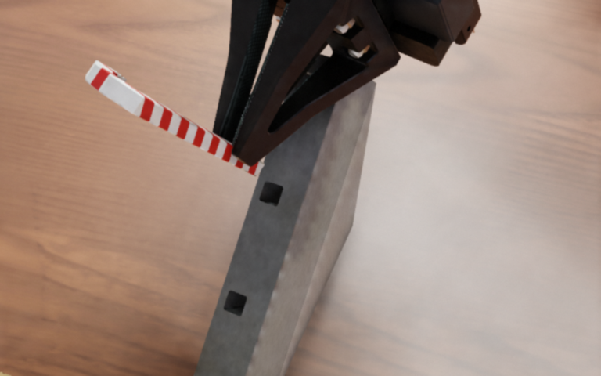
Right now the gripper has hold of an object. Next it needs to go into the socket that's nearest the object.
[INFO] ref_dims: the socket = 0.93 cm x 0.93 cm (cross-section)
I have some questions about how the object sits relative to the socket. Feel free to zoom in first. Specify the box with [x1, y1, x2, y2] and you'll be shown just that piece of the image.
[220, 80, 340, 200]
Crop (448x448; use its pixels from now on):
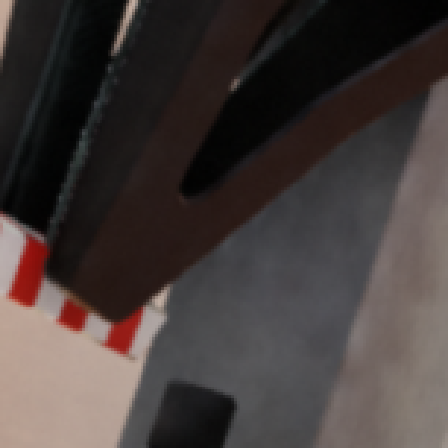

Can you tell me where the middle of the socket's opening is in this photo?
(191, 425)

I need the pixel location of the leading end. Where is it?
(133, 324)

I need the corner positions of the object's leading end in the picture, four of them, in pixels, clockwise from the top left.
(129, 284), (171, 315), (137, 364), (95, 332)

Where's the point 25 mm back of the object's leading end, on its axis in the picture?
(27, 267)

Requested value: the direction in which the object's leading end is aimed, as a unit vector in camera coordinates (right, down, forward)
[0.39, 0.21, 0.90]

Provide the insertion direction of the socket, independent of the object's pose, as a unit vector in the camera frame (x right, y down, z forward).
[0.35, 0.08, 0.93]

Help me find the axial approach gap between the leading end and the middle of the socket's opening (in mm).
23.9 mm

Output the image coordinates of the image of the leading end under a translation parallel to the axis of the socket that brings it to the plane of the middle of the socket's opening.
(214, 346)

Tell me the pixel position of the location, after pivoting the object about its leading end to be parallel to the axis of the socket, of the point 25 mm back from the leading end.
(36, 297)

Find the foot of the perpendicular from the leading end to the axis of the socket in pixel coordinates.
(109, 408)

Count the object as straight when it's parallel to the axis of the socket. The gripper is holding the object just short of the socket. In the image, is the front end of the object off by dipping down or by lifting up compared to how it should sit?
down

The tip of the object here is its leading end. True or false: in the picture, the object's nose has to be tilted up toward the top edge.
True

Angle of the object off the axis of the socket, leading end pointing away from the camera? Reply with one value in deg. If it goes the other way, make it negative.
-4

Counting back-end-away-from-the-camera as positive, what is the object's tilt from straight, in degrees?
4 degrees

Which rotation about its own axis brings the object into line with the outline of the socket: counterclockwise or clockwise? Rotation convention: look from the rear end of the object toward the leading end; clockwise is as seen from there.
Counterclockwise

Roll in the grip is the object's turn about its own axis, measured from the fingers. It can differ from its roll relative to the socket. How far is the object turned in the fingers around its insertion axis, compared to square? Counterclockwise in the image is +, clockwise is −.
-8°

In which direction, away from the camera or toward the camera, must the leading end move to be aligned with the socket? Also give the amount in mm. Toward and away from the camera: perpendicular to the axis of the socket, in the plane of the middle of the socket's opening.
Away, 0.5 mm
